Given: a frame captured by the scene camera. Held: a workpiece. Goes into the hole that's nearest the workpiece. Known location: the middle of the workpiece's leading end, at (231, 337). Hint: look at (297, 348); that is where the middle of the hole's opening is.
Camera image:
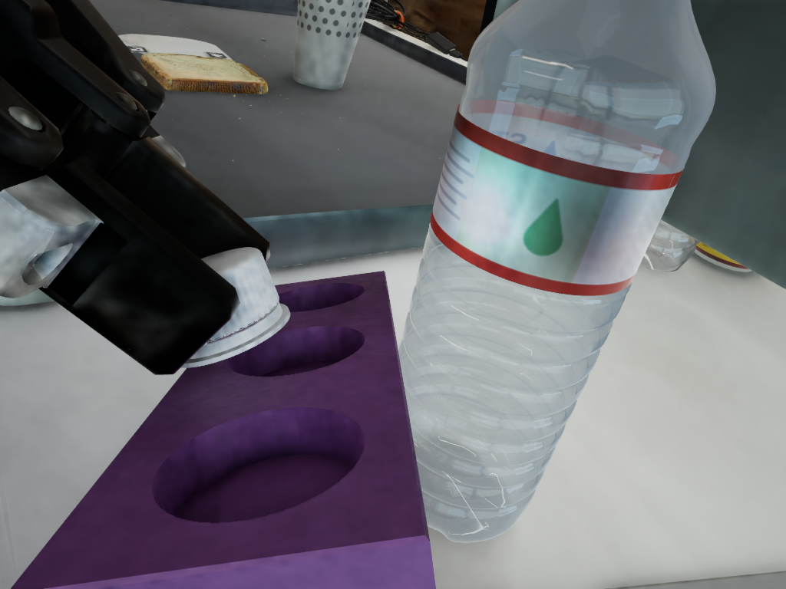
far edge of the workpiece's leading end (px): (230, 318)
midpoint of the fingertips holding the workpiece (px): (226, 309)
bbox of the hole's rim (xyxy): [227, 326, 364, 376]
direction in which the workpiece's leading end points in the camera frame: [0.29, 0.90, 0.33]
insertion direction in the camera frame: [0.12, 0.96, 0.25]
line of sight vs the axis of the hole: 71 degrees
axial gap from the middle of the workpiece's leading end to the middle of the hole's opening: 0.0085 m
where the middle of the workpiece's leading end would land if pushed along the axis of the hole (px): (239, 372)
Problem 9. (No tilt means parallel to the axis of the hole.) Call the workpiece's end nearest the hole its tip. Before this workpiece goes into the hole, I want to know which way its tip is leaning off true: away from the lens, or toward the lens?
Away from the lens
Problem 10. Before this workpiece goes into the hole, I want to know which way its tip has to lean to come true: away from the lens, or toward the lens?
Toward the lens
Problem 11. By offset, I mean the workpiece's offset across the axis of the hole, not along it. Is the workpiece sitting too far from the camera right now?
No
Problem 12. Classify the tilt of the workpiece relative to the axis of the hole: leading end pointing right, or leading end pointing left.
right
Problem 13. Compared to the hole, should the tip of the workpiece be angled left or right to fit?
Left.
